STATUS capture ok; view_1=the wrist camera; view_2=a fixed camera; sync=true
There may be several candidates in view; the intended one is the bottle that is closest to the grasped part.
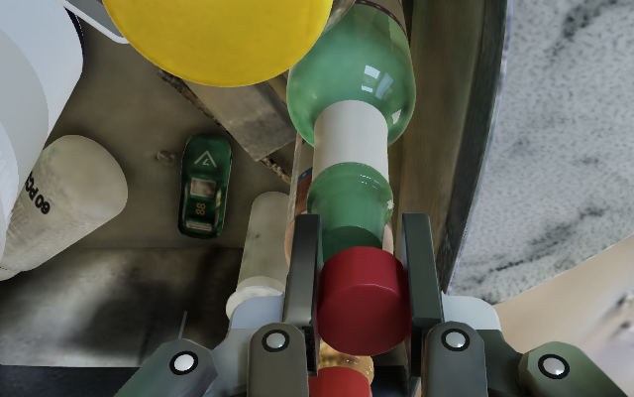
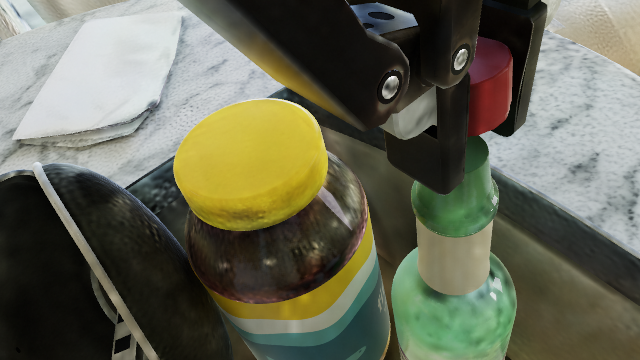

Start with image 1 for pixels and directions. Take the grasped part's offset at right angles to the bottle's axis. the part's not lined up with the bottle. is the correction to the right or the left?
to the left

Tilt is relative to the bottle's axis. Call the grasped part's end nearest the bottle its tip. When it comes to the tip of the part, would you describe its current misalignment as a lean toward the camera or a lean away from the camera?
Away

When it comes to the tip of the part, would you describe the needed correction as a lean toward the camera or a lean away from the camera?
Toward
